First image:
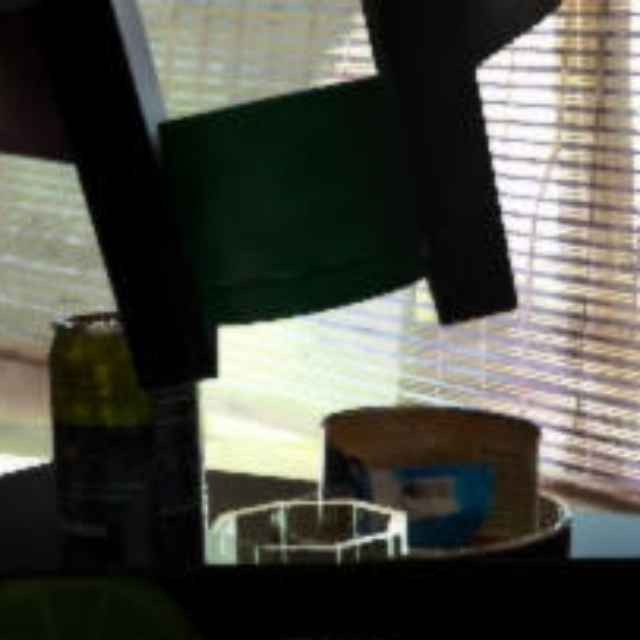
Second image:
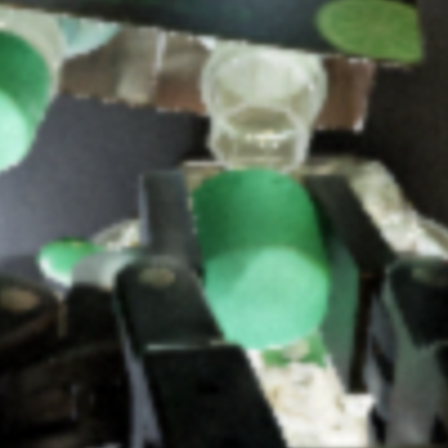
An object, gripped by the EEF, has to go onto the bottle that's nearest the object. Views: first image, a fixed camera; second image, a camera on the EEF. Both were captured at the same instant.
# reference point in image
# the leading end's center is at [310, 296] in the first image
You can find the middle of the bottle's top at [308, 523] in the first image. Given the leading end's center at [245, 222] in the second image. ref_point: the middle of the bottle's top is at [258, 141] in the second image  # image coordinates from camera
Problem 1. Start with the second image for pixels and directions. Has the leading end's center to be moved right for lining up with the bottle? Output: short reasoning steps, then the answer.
Leading end at [245, 222], bottle at [258, 141]
Gap along the axis ≈ 22.4 mm
Pushed straight on, it lands at [252, 147]
Its miss has a component of 6.4 px left
Scale that way ≈ 5.1 px/mm
Offset = 6.4 / 5.1 = 1.3 mm
Answer: yes
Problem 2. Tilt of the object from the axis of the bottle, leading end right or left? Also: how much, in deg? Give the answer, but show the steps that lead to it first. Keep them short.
Leading end at [245, 222]
10 mm back along its center line: [252, 259]
If it were straight, that would be at [242, 261]
The difference has a component of 10.0 px right
At about 5.94 px/mm, that's 10.0 / 5.94 = 1.7 mm
Its back end leans asin(1.7 / 10) = 10° that way, so its leading end points left
Answer: left, 10 degrees
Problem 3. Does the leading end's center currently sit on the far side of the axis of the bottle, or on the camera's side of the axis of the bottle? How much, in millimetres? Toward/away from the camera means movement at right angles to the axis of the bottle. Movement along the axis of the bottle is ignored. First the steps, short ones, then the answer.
The second image: leading end at [245, 222], bottle at [258, 141]
The first image: leading end at [310, 296], bottle at [308, 523]
Let g be the gap along the axis, d the offset away from the second image's camera, and s the offset to the right in the second image
s ≈ -1.3 mm
In the second image it looks 14.7 mm out along the axis: 0.59 g + 0.81 d = 14.7
In the first image it looks 22.1 mm out along the axis: 0.97 g + 0.25 d = 22.1
Solving: g = 22.3 mm, d = 1.9 mm
Answer: far side, 1.9 mm
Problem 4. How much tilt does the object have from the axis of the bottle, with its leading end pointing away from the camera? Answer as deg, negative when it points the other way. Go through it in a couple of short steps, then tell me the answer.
Leading end at [245, 222]
10 mm back along its center line: [252, 259]
If it were straight, that would be at [242, 261]
The difference has a component of 1.9 px towards the camera
At about 4.32 px/mm, that's 1.9 / 4.32 = 0.4 mm
Its back end leans asin(0.4 / 10) = 2° that way, so its leading end points away from the camera
Answer: 2
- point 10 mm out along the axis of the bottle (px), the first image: [303, 423]
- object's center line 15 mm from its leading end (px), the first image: [278, 146]
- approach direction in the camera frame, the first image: [0.04, 1.00, 0.08]
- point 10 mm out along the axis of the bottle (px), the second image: [256, 172]
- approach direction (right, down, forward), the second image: [0.17, -0.55, 0.82]
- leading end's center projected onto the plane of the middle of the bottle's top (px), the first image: [320, 518]
